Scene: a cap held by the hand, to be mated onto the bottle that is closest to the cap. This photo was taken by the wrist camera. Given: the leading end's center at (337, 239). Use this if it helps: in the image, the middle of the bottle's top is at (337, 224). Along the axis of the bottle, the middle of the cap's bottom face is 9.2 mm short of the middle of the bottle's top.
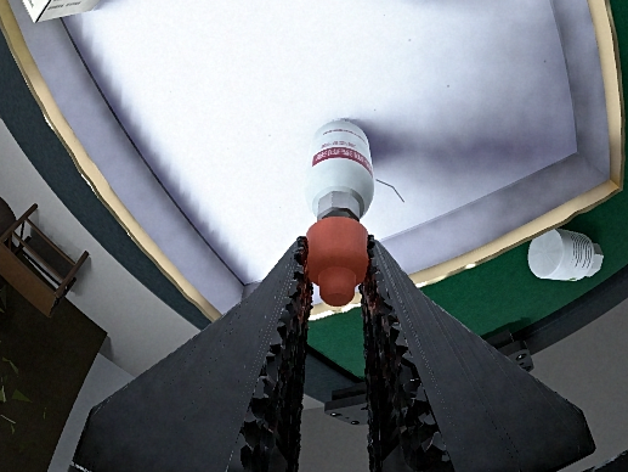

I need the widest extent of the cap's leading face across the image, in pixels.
65

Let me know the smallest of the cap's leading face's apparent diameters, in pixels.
43

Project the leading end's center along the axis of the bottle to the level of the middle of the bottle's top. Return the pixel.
(337, 219)

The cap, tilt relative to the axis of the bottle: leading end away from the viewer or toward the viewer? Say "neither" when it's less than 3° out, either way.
toward

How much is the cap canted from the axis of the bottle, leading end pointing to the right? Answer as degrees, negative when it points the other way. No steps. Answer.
-0.1

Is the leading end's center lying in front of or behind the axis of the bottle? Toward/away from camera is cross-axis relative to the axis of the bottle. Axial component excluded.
in front

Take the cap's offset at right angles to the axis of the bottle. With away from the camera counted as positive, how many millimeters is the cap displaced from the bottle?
-2.0 mm
